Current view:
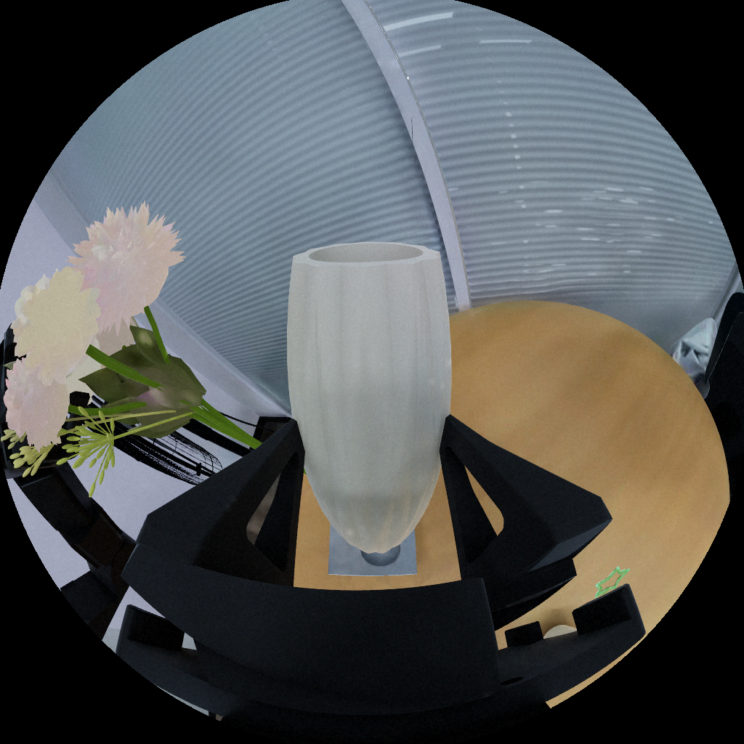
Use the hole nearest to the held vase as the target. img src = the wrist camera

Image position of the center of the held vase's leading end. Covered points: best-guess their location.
(375, 528)
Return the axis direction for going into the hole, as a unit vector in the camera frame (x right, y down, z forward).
[0.03, 0.69, 0.73]
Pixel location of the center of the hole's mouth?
(380, 545)
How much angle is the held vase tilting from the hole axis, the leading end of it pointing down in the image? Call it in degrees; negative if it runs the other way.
11
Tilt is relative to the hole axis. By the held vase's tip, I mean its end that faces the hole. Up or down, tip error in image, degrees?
Down 11°
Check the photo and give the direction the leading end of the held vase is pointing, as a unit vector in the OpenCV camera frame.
[0.02, 0.81, 0.58]
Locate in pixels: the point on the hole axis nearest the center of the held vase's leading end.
(380, 527)
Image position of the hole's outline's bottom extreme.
(380, 566)
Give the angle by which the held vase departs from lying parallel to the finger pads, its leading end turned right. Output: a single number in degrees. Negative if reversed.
0
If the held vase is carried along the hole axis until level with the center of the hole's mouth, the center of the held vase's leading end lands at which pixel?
(377, 546)
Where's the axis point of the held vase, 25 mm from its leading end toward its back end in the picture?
(375, 518)
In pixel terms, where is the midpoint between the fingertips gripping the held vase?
(371, 426)
